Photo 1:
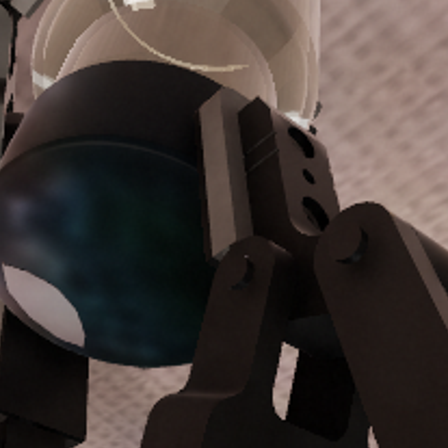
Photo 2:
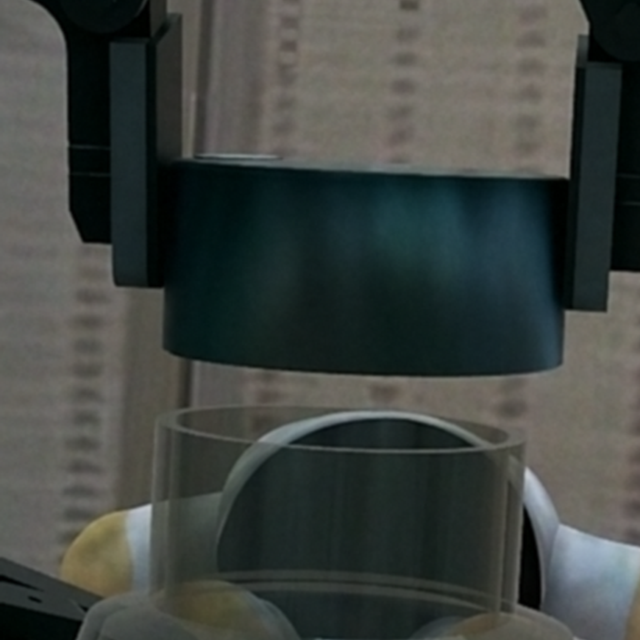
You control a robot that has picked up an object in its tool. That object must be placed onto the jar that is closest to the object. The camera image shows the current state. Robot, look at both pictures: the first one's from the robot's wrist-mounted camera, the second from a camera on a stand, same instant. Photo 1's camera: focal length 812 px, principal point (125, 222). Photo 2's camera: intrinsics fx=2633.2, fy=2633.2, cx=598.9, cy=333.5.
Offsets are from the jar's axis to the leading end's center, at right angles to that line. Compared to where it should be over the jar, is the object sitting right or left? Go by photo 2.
right

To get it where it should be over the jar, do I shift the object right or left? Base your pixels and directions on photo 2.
left
